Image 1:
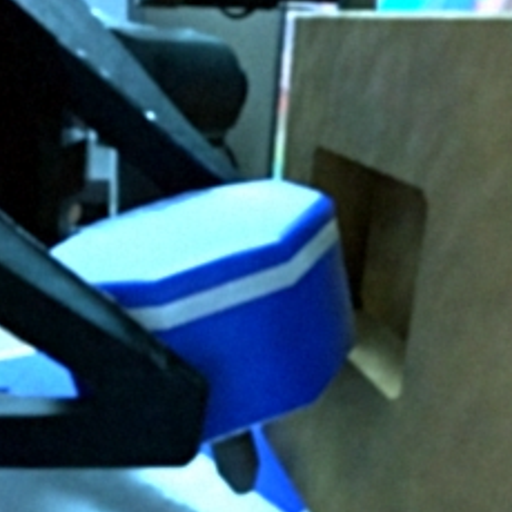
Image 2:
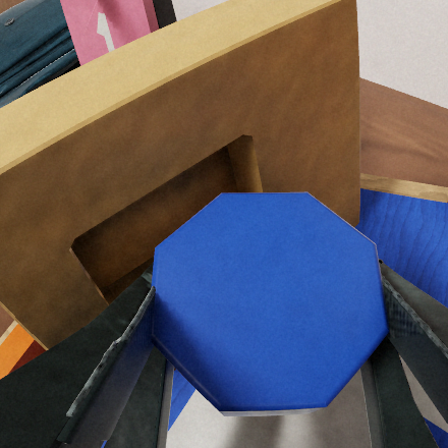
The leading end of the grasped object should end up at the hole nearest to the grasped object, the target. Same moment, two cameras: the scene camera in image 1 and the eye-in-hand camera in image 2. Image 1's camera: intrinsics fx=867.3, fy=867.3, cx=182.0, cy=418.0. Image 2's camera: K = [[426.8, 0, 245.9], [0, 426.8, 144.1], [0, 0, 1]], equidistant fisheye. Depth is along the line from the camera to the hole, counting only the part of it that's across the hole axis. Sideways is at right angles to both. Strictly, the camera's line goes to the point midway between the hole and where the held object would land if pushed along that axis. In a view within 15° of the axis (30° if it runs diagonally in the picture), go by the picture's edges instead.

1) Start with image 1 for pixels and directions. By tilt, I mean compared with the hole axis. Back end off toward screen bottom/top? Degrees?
Toward screen bottom, 18°
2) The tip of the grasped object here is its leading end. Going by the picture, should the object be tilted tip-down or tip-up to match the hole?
tip-down
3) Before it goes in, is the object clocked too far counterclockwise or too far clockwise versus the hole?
counterclockwise
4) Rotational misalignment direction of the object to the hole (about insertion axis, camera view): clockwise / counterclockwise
counterclockwise
